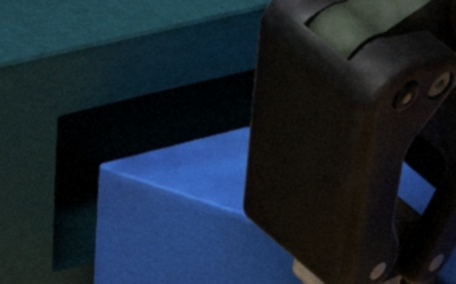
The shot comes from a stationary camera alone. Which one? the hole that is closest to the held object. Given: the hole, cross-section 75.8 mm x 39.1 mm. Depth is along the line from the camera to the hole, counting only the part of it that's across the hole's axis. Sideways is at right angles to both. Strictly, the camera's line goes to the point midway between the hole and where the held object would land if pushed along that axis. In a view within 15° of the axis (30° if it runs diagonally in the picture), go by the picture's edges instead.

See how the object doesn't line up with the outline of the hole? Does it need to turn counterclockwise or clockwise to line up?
counterclockwise
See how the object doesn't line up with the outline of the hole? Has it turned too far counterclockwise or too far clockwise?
clockwise
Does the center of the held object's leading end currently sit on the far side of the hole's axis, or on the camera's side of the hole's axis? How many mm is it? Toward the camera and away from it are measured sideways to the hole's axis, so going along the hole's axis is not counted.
far side, 7.4 mm
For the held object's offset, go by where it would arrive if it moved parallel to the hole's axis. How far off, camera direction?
7.4 mm too far from the camera.
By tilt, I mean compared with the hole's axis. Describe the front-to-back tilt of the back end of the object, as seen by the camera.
Leaning toward the camera
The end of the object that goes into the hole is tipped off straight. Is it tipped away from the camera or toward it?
away
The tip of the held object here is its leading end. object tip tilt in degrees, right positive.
-8
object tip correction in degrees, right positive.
8
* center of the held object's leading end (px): (247,203)
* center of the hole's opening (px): (221,154)
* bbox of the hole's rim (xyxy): [51, 37, 389, 272]
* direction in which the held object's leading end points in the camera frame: [-0.55, -0.39, 0.74]
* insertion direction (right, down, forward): [-0.46, -0.50, 0.74]
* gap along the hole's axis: 8.2 mm
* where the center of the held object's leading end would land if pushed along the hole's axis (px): (228,181)
